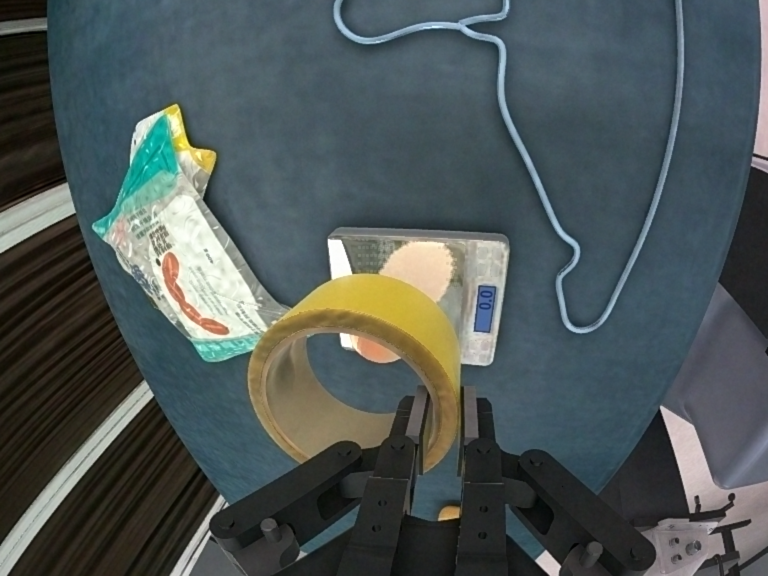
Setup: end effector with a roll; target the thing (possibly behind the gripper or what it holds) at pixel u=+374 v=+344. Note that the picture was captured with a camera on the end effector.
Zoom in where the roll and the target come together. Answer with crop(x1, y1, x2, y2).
crop(230, 240, 490, 500)
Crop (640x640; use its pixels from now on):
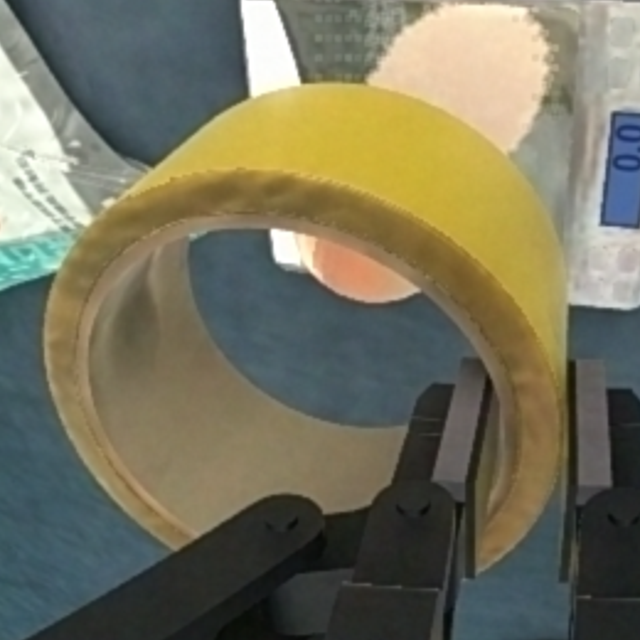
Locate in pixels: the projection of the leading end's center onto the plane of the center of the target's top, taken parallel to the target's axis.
(366, 252)
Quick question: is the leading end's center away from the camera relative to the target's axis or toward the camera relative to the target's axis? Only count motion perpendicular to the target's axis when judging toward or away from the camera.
toward
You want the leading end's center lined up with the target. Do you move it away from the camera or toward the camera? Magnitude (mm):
away, 3 mm
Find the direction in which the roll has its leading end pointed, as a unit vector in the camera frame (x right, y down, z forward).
[0.20, -0.31, 0.93]
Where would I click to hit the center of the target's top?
(356, 256)
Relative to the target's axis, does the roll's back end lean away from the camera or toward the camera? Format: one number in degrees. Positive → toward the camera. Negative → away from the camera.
+13
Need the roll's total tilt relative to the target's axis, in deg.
13°
